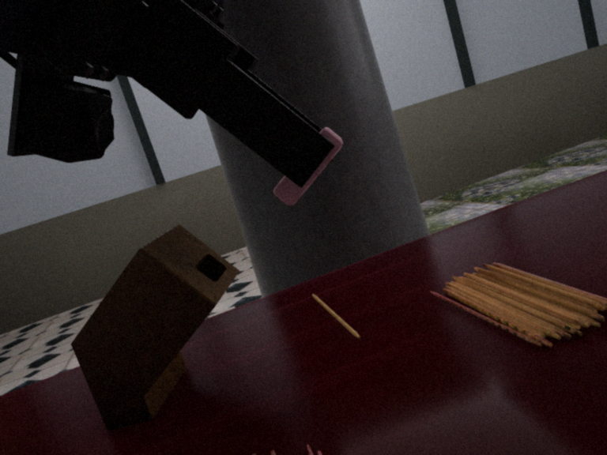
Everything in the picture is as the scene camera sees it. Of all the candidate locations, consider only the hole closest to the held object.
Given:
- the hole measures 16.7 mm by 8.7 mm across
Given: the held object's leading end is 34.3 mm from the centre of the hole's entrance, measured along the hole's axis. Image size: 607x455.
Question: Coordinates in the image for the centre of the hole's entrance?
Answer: (211, 267)

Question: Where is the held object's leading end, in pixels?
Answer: (283, 196)

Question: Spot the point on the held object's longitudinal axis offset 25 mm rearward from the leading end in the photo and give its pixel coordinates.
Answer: (332, 136)

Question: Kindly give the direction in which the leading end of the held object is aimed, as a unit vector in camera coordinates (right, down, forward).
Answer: [-0.63, 0.74, 0.22]

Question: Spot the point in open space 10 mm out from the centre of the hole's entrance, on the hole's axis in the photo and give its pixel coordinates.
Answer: (228, 245)

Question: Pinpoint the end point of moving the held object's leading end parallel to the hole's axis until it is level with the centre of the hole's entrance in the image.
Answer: (222, 274)

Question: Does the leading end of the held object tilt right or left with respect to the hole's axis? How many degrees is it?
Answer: Left, 1.3 deg

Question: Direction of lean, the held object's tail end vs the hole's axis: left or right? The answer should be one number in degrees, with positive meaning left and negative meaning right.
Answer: -1.3

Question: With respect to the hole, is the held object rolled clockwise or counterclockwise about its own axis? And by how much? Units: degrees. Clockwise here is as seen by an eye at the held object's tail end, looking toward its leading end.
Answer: Counterclockwise, 1.4 deg

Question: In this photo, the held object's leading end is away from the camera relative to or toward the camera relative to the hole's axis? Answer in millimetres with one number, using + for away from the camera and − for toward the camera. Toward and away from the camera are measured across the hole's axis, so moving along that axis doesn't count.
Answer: +0.5
